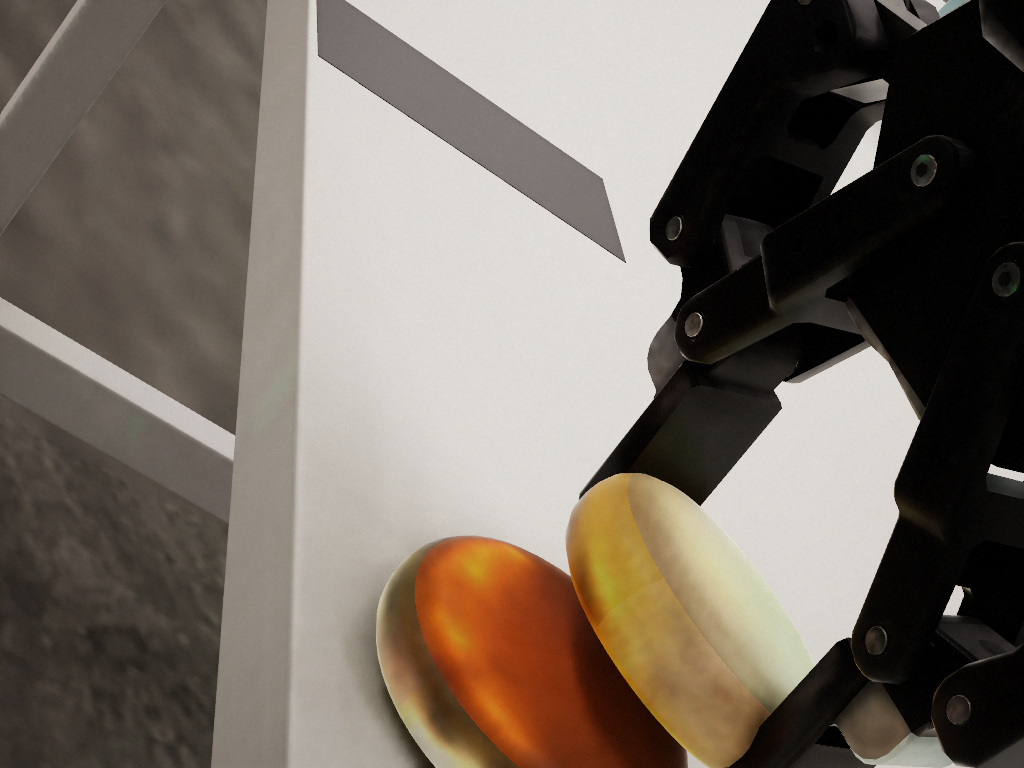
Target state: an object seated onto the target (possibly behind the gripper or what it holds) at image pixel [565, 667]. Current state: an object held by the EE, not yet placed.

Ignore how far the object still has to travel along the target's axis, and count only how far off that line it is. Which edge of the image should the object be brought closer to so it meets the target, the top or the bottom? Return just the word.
top

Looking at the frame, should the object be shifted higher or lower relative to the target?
Higher

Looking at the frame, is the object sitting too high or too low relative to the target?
Too low

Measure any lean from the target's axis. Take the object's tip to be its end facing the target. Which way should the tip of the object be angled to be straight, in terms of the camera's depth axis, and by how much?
Away from the camera, 10°

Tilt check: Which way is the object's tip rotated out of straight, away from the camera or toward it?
The tip is rotated 10° toward the camera.

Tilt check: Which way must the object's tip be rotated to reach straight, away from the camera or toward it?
The tip must be rotated 10° away from the camera.

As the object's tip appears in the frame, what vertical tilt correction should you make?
Tip tilted down

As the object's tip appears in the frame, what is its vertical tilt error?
Tip tilted up

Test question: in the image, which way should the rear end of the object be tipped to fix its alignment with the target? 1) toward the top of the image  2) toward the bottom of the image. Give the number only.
1

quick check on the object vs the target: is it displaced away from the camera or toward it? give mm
away from the camera, 14.0 mm
